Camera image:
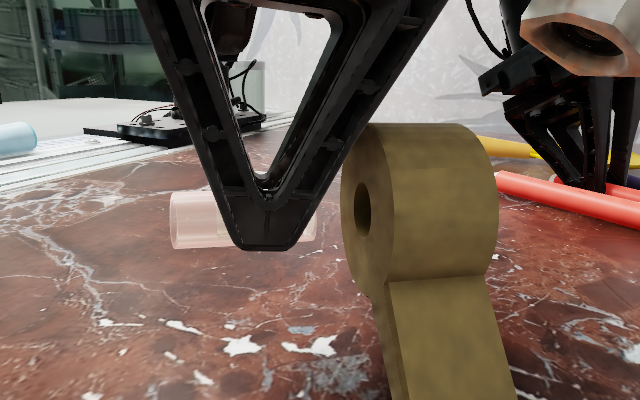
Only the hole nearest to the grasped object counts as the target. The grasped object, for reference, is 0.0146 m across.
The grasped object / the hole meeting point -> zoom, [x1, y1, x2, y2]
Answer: [90, 40, 390, 340]
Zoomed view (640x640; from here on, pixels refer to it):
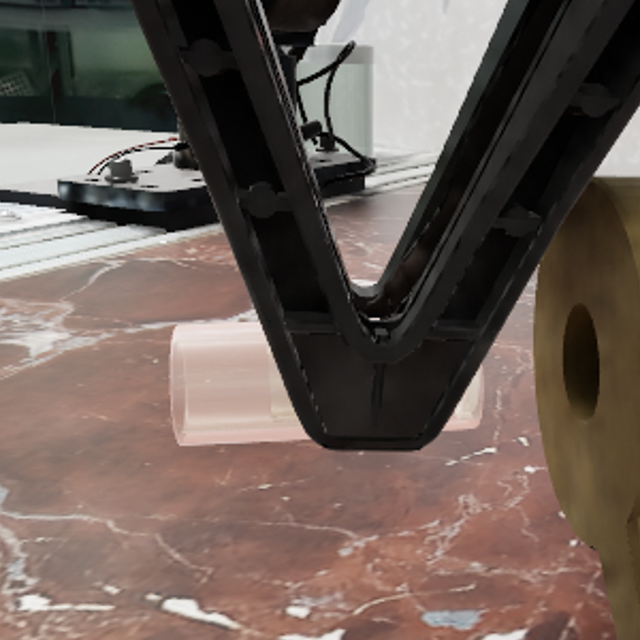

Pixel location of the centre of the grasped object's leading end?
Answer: [473, 372]

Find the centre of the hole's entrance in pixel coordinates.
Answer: [580, 363]

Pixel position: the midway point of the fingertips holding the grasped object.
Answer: [368, 412]

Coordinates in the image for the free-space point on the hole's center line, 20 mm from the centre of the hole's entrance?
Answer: [423, 369]

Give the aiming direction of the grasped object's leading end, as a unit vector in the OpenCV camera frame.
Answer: [0.98, -0.03, 0.20]

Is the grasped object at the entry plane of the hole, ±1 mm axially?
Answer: No

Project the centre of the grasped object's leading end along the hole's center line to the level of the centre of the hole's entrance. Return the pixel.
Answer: [573, 368]

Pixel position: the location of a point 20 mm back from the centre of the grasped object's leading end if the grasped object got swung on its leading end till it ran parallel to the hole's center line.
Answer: [312, 379]

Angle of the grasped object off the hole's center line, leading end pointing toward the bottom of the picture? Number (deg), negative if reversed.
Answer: 0

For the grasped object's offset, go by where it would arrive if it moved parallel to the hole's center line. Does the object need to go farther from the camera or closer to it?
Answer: Closer to the camera, by 2.9 mm.

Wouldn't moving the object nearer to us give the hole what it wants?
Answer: Yes

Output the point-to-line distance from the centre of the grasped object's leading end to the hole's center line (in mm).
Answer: 2.9 mm
